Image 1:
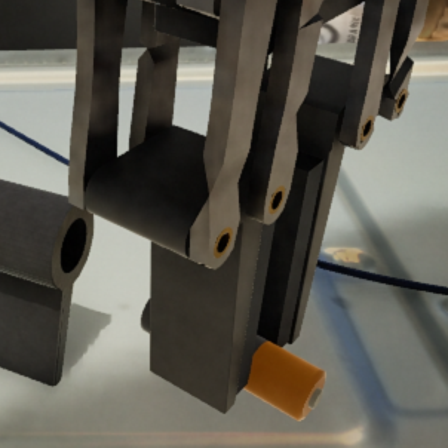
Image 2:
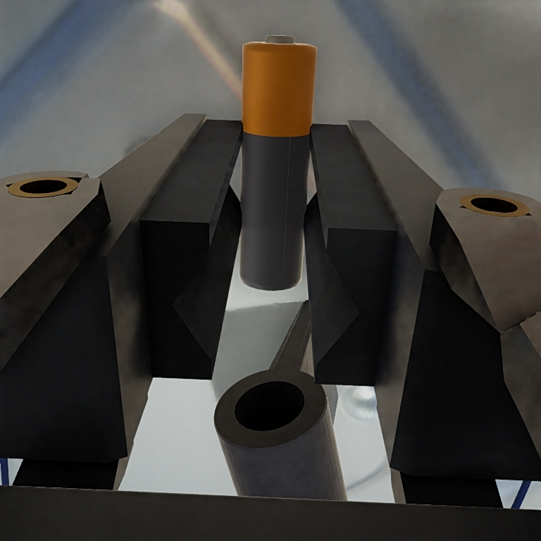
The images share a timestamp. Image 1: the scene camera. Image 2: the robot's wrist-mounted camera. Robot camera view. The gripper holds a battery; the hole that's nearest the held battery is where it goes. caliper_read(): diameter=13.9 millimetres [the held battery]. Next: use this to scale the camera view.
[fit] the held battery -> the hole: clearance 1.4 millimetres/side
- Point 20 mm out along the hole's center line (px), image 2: [251, 335]
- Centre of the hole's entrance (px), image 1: [73, 245]
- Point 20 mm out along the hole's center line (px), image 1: [136, 263]

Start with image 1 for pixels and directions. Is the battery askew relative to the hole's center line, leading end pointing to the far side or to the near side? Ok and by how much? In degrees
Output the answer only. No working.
Far side, 8.5°

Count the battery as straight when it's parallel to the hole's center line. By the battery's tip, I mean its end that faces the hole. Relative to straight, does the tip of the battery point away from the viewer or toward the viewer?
away
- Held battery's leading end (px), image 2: [270, 280]
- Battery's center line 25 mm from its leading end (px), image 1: [229, 350]
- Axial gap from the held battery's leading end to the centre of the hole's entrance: 27.8 mm
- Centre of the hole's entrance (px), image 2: [269, 404]
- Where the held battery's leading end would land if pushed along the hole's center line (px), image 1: [65, 280]
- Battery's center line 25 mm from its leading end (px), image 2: [274, 170]

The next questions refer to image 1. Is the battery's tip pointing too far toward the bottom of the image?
No
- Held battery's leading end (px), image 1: [153, 307]
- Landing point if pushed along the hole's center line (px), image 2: [292, 377]
